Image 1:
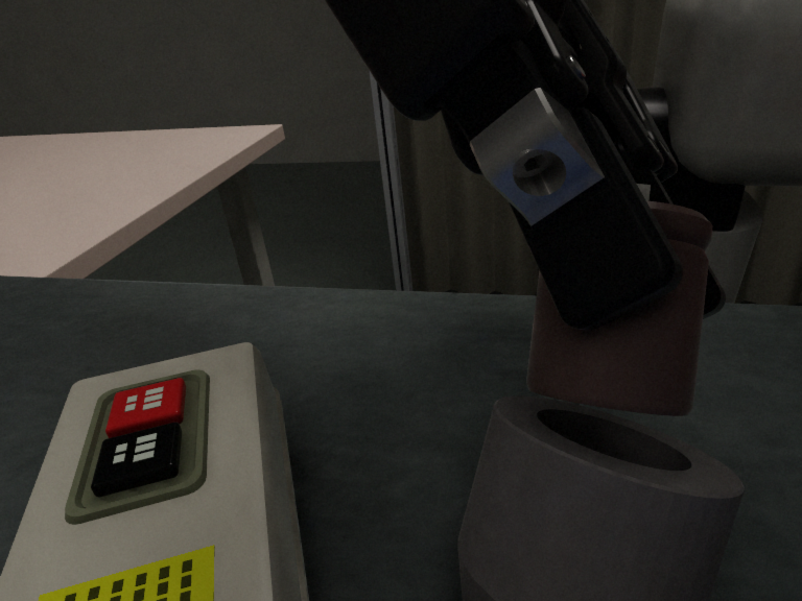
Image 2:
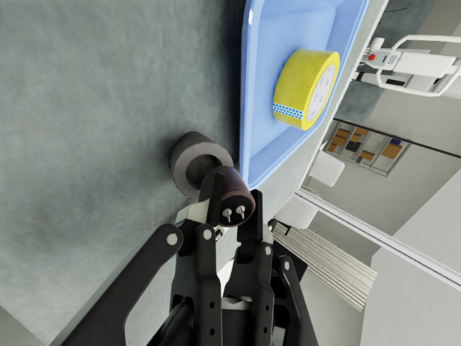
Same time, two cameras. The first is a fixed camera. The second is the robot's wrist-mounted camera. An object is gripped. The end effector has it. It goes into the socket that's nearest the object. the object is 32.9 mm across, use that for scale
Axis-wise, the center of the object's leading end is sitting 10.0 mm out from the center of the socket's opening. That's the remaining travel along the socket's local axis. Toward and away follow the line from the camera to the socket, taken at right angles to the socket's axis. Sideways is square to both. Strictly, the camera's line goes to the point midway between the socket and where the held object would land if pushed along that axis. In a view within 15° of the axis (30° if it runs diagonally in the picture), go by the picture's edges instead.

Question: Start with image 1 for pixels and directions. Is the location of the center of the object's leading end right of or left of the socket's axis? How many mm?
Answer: left, 3.2 mm
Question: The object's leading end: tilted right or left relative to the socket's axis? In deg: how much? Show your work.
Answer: Leading end at x=605, y=400
10 mm back along its center line: x=610, y=353
If it were straight, that would be at x=618, y=354
The difference has a component of 8.0 px left
At about 5.11 px/mm, that's 8.0 / 5.11 = 1.6 mm
Its rear end leans asin(1.6 / 10) = 9° that way, so its leading end points right
So: right, 9°
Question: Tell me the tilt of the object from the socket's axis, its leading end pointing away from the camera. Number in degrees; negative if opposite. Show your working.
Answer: If it were straight, the object would be seen about 80° from end-on
It's seen about 85° from end-on
Its rear end leans 85 - 80 = 5° away from the camera, so its leading end points towards the camera
So: -5
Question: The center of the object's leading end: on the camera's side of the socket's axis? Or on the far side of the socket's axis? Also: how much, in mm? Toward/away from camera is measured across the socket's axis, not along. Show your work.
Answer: Image 1: leading end at x=605, y=400, socket at x=611, y=436
Image 2: leading end at x=222, y=181, socket at x=205, y=172
Let g be the gap along the axis, d the offset away from image 1's camera, and s the offset to the right in image 1
s ≈ -3.2 mm
In image 1 it looks 6.8 mm out along the axis: 0.98 g + 0.22 d = 6.8
In image 2 it looks 7.8 mm across the axis (right is positive): -0.75 d + 0.66 s = 7.8
Solving: g = 9.9 mm, d = -13.2 mm
So: camera's side, 13.2 mm
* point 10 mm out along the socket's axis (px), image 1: x=622, y=395
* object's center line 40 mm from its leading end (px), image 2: x=234, y=212
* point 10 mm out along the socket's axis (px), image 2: x=208, y=177
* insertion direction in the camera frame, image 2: [-0.36, -0.36, 0.86]
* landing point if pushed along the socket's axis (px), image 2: x=218, y=177
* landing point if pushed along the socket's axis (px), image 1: x=592, y=445
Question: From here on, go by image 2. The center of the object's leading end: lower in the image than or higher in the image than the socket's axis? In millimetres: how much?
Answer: lower, 6.3 mm
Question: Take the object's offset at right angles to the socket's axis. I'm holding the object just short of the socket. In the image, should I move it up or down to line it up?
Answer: up
